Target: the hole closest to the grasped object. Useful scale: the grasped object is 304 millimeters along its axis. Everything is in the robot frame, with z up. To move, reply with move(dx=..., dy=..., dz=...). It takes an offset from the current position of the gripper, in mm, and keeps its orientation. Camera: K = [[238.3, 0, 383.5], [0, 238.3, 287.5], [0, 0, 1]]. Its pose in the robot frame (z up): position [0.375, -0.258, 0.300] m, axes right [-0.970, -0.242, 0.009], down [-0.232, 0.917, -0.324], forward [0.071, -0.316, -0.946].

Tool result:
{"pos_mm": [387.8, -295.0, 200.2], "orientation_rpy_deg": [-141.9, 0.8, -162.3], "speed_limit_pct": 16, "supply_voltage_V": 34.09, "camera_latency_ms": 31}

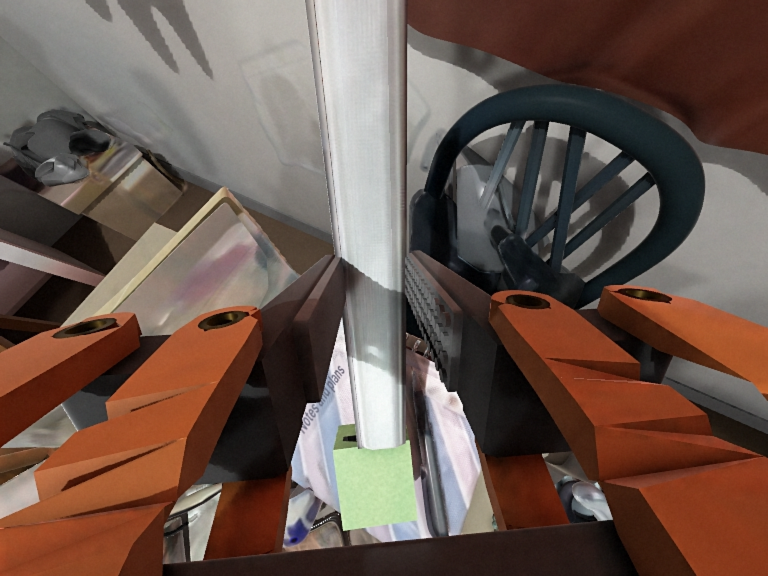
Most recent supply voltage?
34.09 V

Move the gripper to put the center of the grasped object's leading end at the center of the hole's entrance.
move(dx=7.9, dy=-0.2, dz=-14.5)
